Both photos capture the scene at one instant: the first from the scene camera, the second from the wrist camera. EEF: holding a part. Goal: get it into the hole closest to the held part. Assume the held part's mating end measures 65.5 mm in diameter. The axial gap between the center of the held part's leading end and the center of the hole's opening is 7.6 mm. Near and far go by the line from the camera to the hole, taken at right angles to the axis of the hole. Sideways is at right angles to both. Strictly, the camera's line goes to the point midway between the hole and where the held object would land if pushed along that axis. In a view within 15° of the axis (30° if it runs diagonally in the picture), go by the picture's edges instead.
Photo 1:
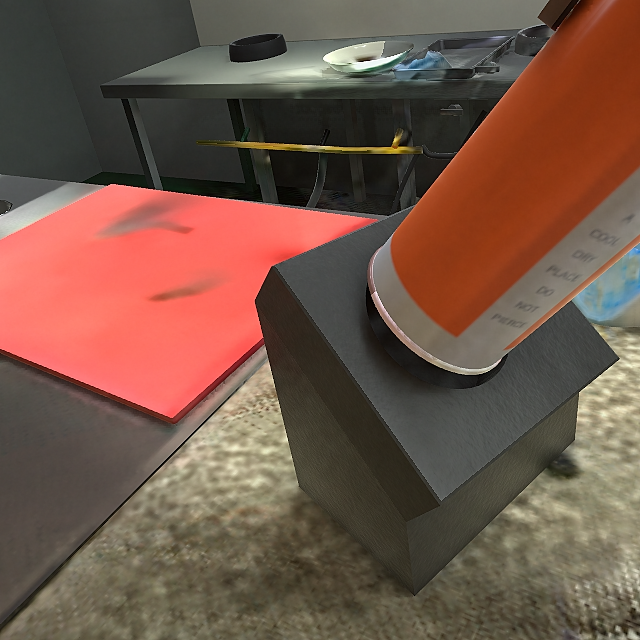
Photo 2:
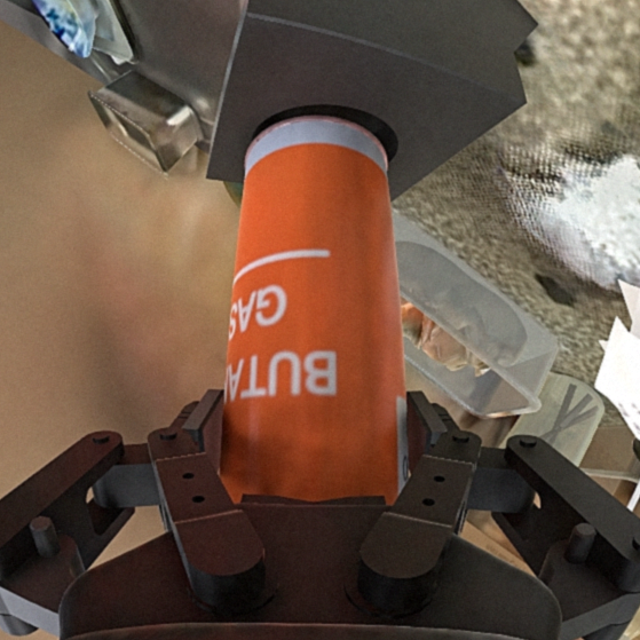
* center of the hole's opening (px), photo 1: (440, 314)
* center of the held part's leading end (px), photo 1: (436, 306)
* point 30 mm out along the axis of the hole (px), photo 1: (478, 276)
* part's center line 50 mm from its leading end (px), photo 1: (519, 220)
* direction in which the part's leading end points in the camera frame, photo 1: [-0.47, 0.59, 0.66]
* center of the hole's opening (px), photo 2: (325, 147)
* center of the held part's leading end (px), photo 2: (316, 166)
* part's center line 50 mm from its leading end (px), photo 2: (316, 260)
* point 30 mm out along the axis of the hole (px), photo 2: (323, 206)
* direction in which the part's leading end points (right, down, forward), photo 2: [0.02, -0.91, 0.41]
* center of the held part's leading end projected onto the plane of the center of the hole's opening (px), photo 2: (316, 152)
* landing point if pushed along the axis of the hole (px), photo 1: (427, 315)
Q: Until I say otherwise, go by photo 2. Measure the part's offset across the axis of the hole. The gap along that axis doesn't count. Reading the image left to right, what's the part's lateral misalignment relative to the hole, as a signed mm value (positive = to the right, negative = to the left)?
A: -3.9 mm
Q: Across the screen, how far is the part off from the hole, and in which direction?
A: 3.9 mm to the left
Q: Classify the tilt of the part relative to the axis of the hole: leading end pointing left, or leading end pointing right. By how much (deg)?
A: left, 2°
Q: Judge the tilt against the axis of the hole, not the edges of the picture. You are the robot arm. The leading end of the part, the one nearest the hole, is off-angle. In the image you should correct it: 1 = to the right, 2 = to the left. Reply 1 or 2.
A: 1
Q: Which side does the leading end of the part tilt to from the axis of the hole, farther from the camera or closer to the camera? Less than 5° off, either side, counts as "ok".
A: farther
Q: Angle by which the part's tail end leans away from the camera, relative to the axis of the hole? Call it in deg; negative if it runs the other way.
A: -14
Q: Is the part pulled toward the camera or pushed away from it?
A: pushed
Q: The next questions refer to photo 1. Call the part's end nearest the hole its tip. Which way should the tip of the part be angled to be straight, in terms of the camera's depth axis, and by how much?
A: Away from the camera, 14°
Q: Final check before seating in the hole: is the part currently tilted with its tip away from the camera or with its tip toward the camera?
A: It is tilted with its tip 14° toward the camera.
